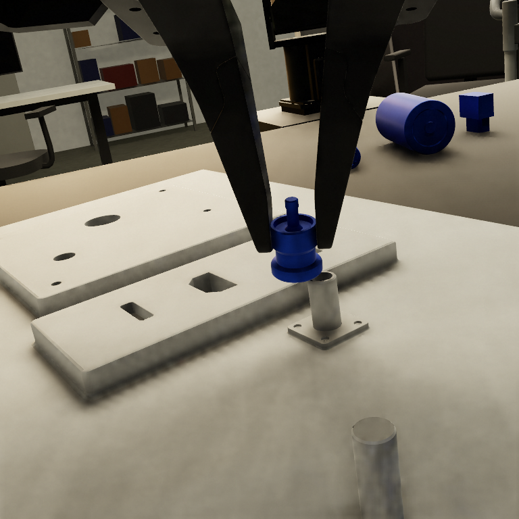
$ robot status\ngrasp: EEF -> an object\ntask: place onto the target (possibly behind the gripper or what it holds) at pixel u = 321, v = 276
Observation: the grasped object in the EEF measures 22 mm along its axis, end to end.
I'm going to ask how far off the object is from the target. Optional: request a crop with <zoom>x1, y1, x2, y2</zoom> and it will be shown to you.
<zoom>220, 150, 380, 310</zoom>
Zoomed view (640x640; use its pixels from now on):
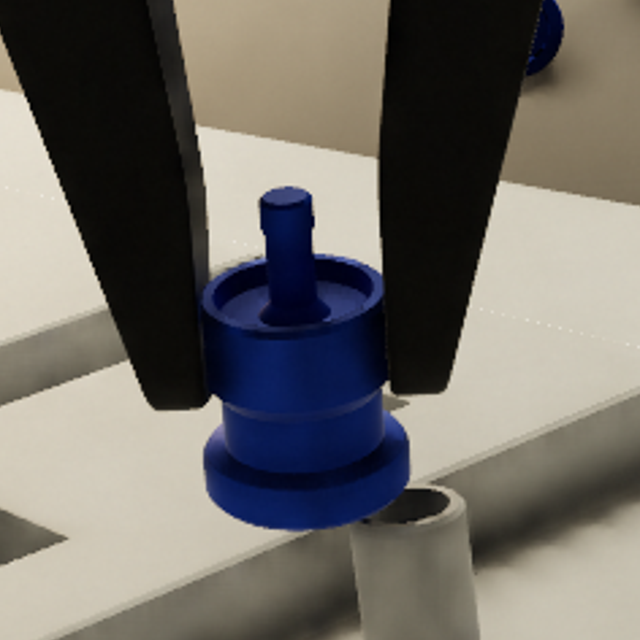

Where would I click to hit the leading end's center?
[308, 482]

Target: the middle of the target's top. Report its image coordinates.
[405, 505]

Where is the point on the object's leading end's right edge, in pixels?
[411, 473]

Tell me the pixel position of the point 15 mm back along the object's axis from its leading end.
[292, 290]

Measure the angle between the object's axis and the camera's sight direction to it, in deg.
60.9

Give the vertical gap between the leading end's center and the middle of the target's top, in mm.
2.1

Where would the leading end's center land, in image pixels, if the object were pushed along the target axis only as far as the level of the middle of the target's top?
[312, 509]

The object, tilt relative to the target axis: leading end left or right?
left

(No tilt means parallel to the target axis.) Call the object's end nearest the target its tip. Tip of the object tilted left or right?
Left

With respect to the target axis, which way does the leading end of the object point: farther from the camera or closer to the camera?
farther

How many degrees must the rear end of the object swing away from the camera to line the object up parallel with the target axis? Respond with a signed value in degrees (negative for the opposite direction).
7.7

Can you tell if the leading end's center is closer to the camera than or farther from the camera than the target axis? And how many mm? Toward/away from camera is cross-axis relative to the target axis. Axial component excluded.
1.5 mm farther

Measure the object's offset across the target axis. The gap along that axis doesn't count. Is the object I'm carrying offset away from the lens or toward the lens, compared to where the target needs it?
It's offset away from the lens.
